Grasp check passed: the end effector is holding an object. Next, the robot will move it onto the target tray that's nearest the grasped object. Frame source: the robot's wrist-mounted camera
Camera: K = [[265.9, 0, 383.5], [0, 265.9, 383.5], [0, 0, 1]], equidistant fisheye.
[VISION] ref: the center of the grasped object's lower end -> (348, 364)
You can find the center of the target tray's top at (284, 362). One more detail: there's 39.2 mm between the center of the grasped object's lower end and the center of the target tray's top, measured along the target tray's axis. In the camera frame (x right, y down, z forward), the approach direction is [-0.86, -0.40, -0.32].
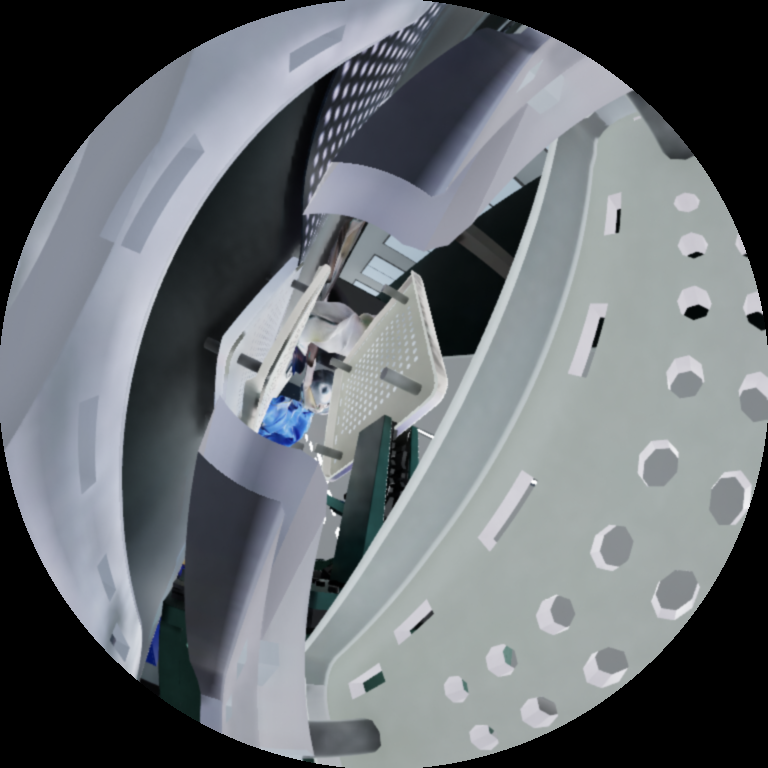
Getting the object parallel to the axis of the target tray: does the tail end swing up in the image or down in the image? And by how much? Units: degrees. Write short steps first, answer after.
Leading end at (348, 364)
20 mm back along its center line: (375, 377)
If it were straight, that would be at (375, 377)
The difference has a component of 0.5 px up in the image
At about 1.51 px/mm, that's 0.5 / 1.51 = 0.3 mm
Its tail end leans asin(0.3 / 20) = 1° that way, so its leading end points down in the image
Answer: down, 1 degree
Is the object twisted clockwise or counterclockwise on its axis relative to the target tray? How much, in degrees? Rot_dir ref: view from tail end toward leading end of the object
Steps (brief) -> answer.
Across its leading end, its midline runs from (321, 400) to (387, 316)
Matched to the target tray, that would run from (322, 395) to (386, 321)
So it's rolled about 6° clockwise
Answer: clockwise, 6 degrees
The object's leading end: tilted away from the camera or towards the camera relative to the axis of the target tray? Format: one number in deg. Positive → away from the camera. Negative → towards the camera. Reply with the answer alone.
-5
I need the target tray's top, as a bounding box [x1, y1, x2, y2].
[248, 262, 335, 457]
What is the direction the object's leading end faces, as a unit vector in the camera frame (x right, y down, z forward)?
[-0.83, -0.38, -0.41]
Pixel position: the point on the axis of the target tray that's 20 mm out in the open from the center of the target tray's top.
(308, 373)
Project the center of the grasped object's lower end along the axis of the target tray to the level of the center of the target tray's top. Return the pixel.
(293, 338)
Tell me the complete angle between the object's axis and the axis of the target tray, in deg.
5 degrees
